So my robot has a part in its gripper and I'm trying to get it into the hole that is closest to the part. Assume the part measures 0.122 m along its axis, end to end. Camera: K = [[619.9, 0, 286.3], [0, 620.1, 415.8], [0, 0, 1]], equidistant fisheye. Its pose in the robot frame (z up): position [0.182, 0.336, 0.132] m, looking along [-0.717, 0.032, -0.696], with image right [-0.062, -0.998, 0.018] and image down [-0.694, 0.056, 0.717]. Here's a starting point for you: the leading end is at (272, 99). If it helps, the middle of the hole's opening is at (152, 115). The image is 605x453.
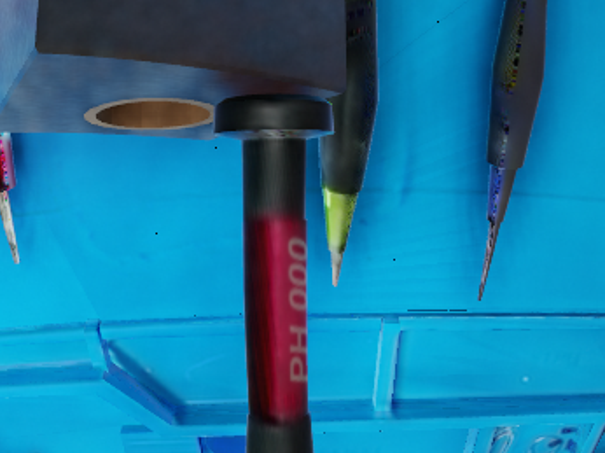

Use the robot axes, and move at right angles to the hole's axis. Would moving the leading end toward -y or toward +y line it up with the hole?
+y
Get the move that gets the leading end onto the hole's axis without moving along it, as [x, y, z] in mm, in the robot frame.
[-5.9, 17.8, -11.4]
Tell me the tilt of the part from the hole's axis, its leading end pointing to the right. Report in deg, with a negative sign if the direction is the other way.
-2
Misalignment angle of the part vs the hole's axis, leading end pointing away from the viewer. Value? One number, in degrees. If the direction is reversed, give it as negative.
-9
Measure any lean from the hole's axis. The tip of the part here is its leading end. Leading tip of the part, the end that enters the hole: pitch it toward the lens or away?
Away
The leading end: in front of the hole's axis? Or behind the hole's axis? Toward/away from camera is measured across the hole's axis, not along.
In front
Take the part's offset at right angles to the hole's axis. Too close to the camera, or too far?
Too close.
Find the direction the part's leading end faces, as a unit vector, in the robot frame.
[0.92, -0.05, -0.39]
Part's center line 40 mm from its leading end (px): (279, 403)
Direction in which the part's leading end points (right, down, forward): [-0.02, -0.92, -0.39]
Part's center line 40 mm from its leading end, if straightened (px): (274, 418)
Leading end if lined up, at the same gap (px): (152, 127)
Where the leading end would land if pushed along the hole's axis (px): (272, 85)
